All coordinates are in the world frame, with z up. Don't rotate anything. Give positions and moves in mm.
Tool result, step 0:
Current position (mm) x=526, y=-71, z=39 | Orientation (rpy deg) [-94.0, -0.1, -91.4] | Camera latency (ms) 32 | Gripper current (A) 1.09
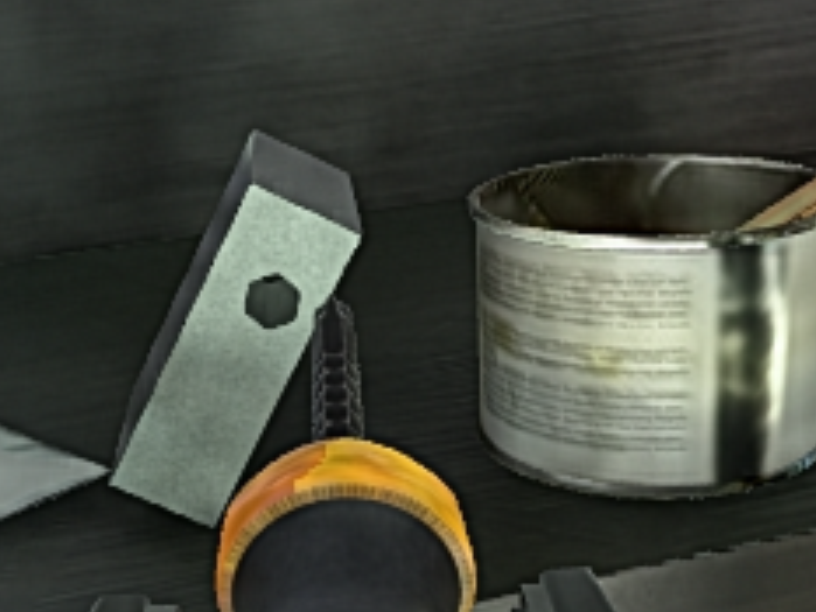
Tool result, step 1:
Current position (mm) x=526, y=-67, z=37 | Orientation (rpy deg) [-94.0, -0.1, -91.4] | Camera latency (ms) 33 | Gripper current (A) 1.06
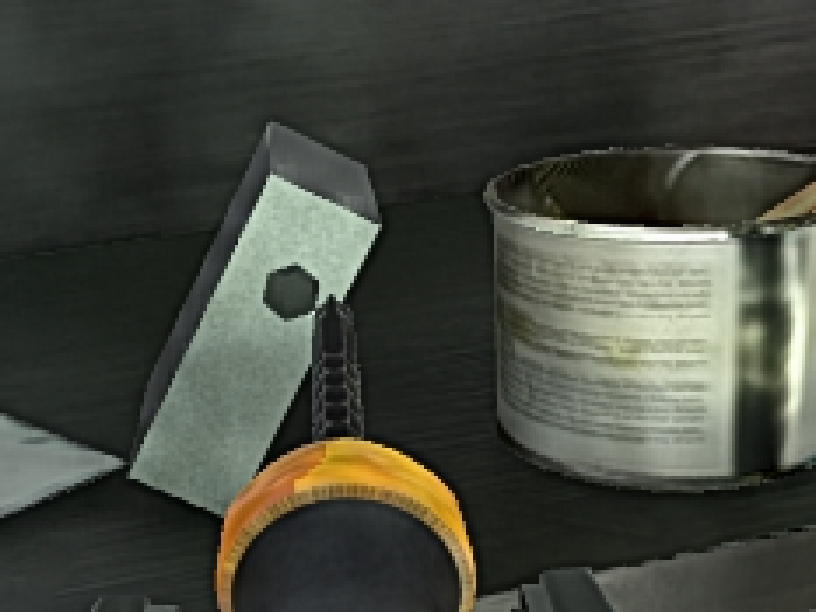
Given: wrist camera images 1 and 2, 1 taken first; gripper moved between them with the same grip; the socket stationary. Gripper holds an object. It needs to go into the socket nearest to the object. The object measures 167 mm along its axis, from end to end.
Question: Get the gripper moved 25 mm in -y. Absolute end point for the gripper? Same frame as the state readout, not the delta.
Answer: x=526, y=-92, z=37
